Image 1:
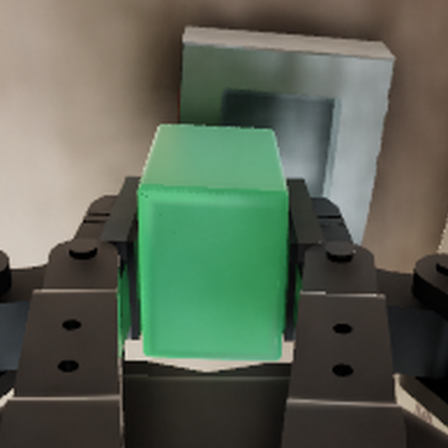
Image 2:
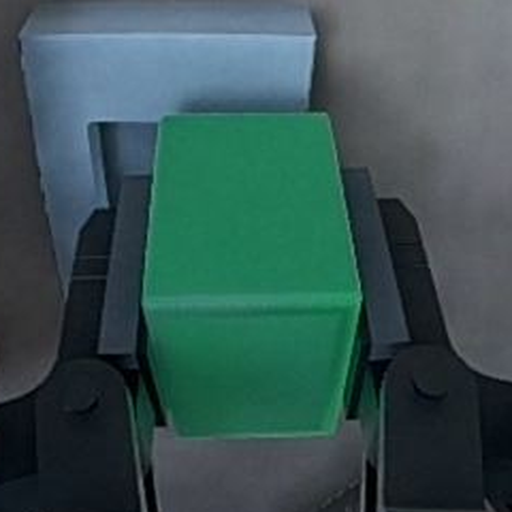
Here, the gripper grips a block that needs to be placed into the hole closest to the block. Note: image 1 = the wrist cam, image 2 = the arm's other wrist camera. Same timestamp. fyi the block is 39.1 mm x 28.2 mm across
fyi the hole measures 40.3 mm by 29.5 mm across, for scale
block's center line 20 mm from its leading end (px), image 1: (214, 236)
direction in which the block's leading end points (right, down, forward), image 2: [-0.06, -0.73, 0.68]
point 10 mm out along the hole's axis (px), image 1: (278, 187)
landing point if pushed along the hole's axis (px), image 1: (216, 191)
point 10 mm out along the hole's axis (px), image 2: (167, 243)
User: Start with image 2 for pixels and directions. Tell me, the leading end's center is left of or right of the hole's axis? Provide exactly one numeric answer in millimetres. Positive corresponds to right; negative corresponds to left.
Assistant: 14
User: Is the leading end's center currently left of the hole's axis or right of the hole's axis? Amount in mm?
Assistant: 14 mm right
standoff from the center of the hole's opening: 5 mm
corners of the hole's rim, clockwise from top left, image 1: (222, 88), (346, 97), (323, 240), (210, 233)
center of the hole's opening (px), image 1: (276, 168)
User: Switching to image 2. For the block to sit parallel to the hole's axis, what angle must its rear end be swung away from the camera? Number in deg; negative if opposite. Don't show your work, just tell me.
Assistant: -6
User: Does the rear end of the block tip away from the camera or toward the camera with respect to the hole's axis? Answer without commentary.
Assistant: away
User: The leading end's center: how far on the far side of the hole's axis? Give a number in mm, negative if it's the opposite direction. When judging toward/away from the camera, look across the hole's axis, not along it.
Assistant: -7
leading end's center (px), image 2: (245, 194)
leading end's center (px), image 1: (216, 199)
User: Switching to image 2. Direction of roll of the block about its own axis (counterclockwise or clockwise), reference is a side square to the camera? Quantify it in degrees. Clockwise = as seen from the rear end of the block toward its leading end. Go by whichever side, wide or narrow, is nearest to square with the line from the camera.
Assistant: 1° clockwise
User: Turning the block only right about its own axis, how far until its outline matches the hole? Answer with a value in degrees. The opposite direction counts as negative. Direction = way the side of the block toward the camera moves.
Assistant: 3
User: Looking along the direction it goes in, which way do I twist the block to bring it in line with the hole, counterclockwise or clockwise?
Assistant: Twist it 3° clockwise.
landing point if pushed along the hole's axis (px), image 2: (244, 179)
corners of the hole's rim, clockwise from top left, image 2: (86, 121), (250, 122), (242, 282), (106, 281)
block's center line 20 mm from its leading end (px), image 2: (248, 279)
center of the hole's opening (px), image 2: (170, 209)
